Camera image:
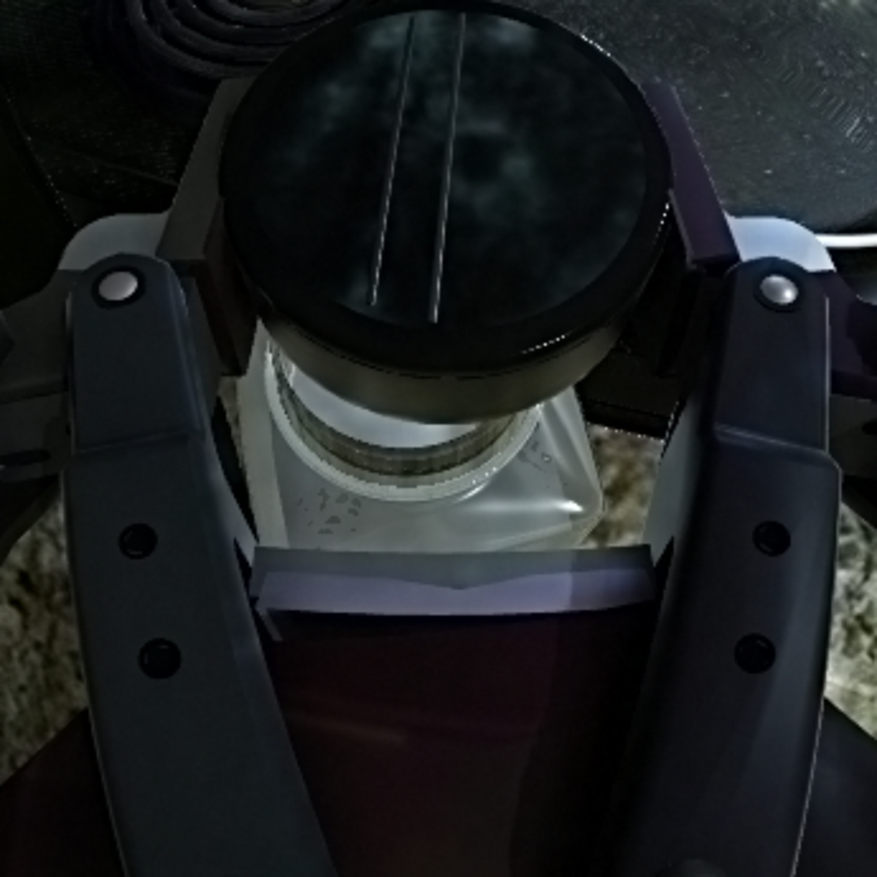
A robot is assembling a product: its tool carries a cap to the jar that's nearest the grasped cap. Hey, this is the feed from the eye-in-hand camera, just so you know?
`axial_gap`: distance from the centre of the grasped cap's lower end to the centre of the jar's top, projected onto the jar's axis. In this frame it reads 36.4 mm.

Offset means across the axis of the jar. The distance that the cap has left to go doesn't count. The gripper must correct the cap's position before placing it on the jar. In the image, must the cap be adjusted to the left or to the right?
To the left
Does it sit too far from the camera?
No.
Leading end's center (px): [444, 233]
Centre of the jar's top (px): [404, 325]
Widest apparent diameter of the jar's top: 272 px
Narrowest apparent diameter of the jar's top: 240 px
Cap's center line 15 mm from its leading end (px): [446, 168]
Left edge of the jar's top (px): [267, 322]
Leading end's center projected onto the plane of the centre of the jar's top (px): [439, 348]
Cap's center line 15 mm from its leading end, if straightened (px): [447, 165]
